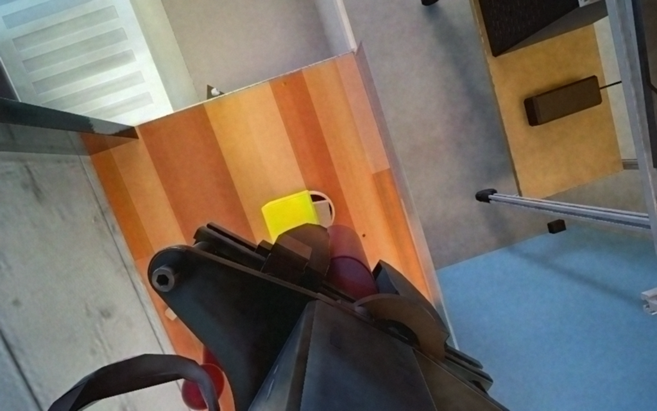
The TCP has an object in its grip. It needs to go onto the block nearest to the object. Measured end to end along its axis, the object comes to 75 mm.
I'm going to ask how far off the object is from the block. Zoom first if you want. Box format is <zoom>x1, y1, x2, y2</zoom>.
<zoom>210, 100, 470, 360</zoom>
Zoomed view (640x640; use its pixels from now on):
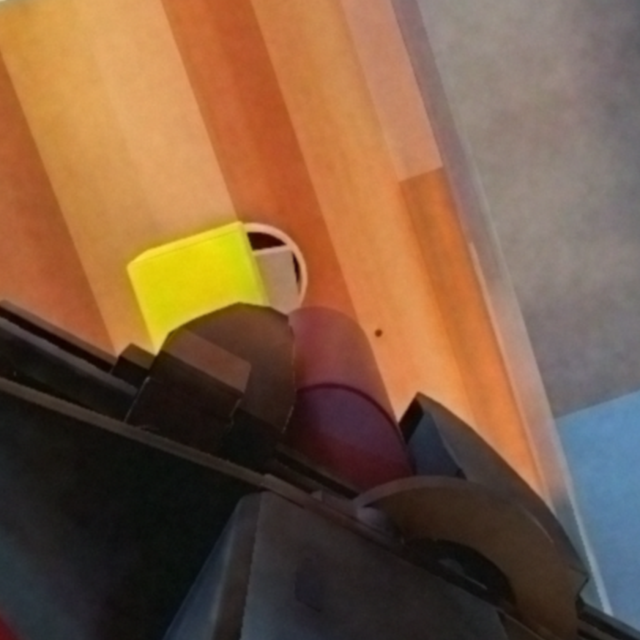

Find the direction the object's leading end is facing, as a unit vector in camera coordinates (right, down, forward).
[0.02, -0.13, 0.99]

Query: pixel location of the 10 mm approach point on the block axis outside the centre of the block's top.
(220,375)

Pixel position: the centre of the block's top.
(221,364)

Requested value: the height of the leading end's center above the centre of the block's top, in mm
2.9 mm

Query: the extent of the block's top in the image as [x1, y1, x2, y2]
[123, 227, 315, 495]

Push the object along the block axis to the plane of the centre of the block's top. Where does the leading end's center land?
(314,357)

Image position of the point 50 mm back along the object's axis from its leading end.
(319,437)

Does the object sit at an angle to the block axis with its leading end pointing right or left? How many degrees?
right, 4 degrees

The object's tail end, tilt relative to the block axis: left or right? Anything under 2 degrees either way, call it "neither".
left

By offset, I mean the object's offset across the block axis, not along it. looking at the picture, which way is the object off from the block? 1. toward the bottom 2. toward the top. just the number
2

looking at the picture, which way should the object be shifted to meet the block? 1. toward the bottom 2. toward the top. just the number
1

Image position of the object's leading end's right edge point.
(372,360)

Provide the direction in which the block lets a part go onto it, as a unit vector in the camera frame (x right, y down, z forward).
[-0.05, -0.12, 0.99]

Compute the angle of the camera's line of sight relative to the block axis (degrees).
15 degrees

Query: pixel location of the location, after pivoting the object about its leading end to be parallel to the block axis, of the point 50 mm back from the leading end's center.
(340,434)

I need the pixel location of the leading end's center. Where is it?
(315,360)

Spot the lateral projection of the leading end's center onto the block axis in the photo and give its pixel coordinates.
(221,367)
